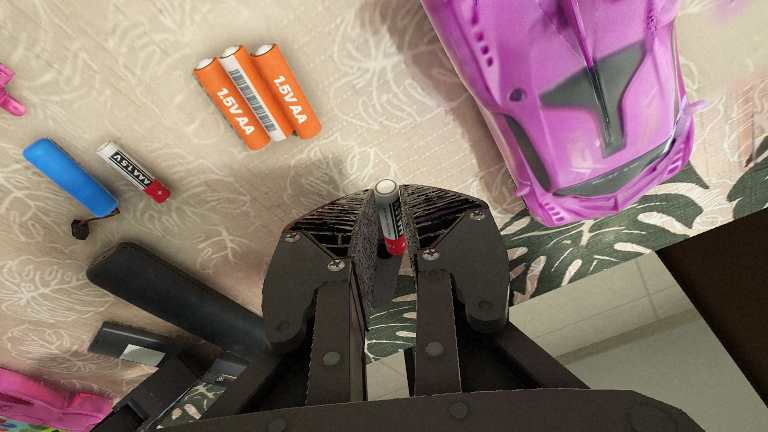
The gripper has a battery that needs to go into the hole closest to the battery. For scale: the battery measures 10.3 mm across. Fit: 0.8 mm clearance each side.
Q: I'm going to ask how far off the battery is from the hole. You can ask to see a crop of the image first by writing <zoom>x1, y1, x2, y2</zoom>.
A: <zoom>360, 200, 470, 310</zoom>
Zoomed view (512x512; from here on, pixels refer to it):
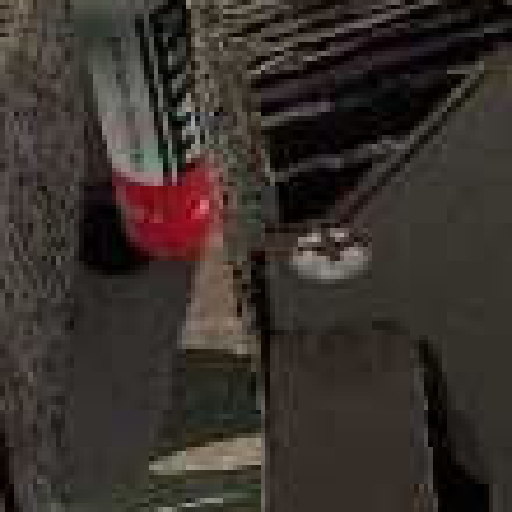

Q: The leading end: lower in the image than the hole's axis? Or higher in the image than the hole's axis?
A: lower

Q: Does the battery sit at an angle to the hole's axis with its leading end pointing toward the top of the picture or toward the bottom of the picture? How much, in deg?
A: 28 degrees down

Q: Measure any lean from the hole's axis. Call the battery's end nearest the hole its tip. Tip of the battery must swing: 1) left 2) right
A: 1

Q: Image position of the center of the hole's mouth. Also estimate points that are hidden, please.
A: [114, 226]

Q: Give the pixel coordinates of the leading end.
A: [173, 223]

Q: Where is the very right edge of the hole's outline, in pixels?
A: [164, 226]

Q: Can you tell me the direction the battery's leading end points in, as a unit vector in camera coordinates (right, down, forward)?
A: [0.13, 0.63, 0.76]

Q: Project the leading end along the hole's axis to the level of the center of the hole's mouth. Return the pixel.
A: [158, 249]

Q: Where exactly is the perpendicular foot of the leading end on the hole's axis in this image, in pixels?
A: [124, 197]
